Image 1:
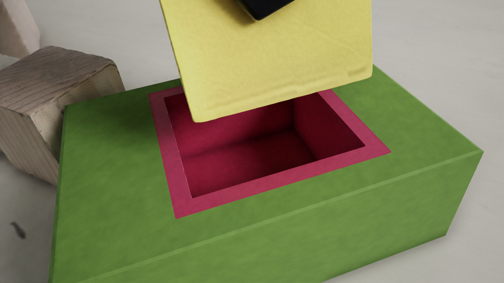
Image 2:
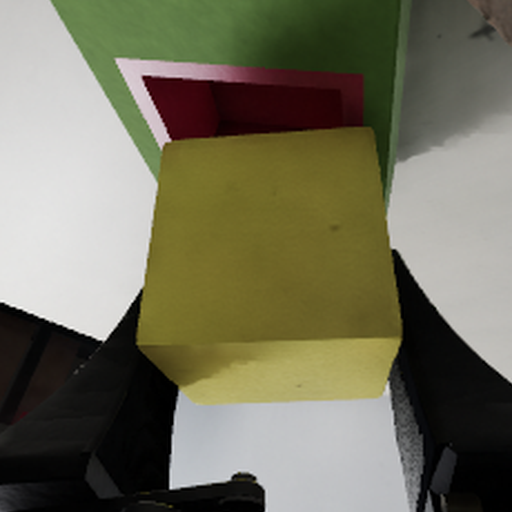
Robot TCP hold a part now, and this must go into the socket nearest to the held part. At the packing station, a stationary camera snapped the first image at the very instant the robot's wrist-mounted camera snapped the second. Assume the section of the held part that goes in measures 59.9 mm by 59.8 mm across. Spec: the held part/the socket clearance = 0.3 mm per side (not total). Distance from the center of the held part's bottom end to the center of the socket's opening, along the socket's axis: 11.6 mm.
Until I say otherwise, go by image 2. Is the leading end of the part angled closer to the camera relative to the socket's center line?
No
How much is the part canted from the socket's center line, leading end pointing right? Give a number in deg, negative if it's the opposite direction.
-13
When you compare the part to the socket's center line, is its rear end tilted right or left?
Right
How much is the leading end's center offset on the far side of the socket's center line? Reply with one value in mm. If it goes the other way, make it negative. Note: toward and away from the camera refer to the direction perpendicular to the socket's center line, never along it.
4.1
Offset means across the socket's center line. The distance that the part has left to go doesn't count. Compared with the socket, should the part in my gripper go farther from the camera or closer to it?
It should go closer to the camera.
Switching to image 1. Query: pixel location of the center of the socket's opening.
(252, 119)
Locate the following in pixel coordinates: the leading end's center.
(261, 76)
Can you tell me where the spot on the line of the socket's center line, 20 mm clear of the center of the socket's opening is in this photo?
(248, 73)
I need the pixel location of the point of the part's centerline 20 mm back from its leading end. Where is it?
(251, 23)
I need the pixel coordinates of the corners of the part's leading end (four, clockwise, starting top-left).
(179, 75), (304, 45), (373, 77), (194, 125)
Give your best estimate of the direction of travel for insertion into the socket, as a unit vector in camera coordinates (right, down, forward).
[0.08, 0.75, 0.66]
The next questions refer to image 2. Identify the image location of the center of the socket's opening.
(253, 148)
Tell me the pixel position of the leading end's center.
(275, 193)
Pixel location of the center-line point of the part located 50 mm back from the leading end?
(277, 340)
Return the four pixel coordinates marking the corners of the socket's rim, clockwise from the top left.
(138, 75), (341, 89), (346, 208), (194, 189)
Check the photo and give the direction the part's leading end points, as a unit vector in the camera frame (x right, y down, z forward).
[0.00, -0.85, 0.53]
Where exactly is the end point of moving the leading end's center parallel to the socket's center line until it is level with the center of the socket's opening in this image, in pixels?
(283, 165)
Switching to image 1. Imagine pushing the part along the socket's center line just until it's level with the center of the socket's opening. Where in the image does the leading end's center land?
(262, 101)
